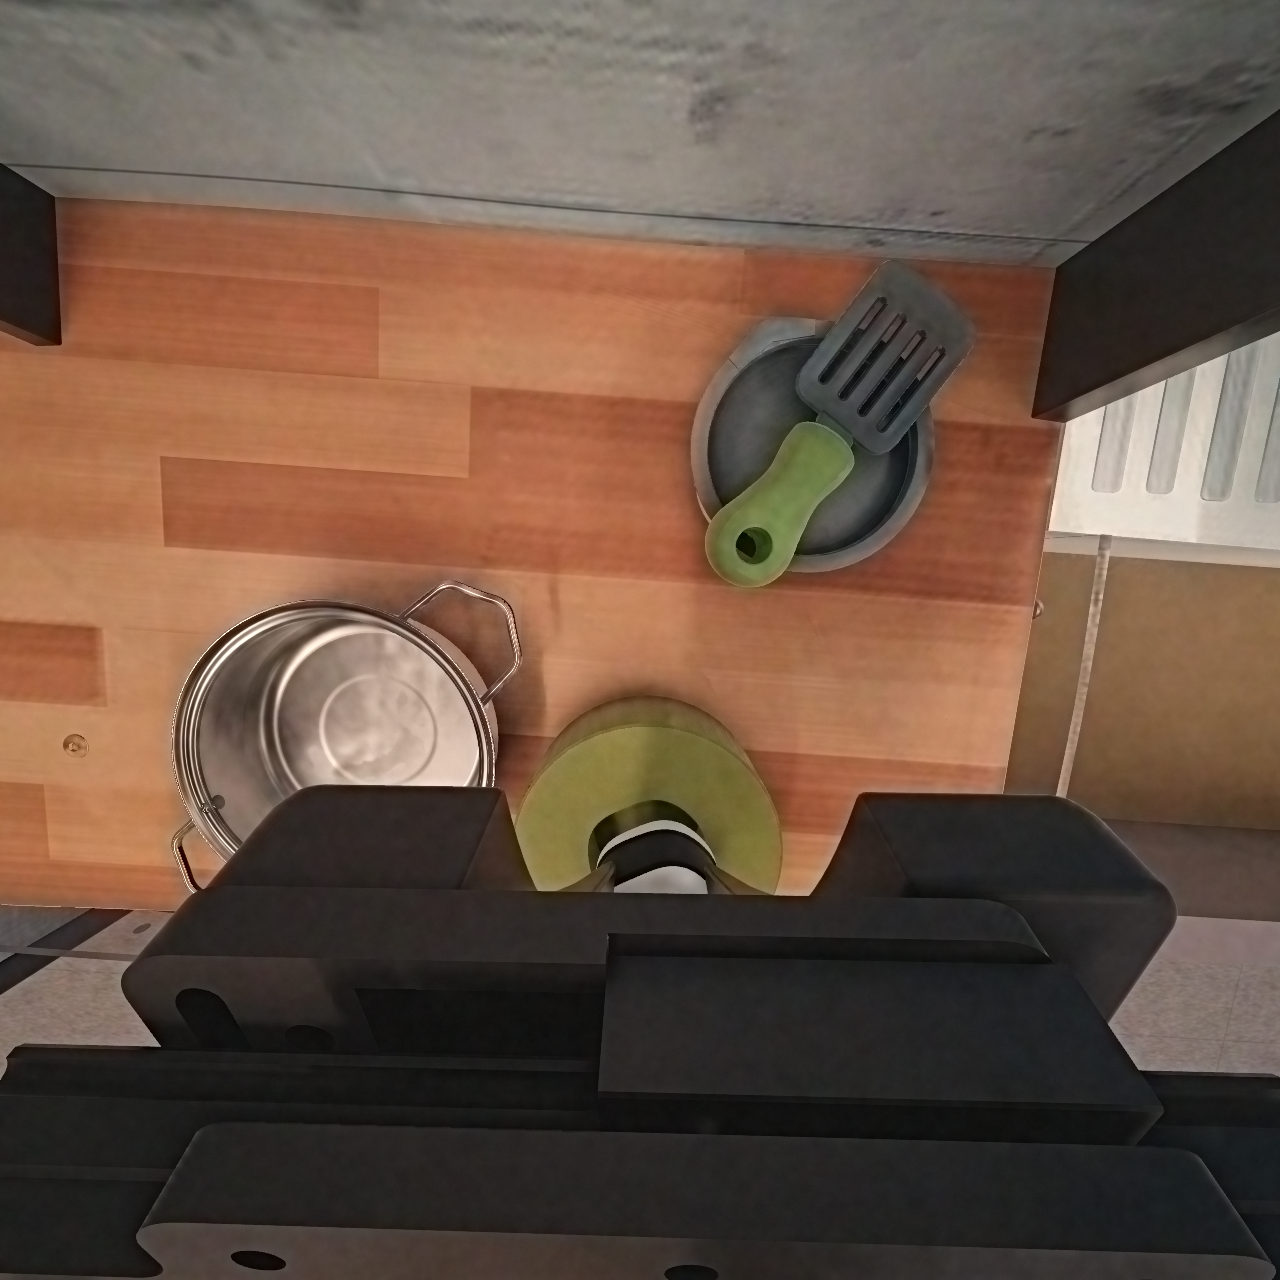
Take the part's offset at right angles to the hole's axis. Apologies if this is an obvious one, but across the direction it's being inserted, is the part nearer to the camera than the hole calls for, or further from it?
further
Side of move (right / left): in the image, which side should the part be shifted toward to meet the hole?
Left
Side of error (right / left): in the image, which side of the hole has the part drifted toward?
Right
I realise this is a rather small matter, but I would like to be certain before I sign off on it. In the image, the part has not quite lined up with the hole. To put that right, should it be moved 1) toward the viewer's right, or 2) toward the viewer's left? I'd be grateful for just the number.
2
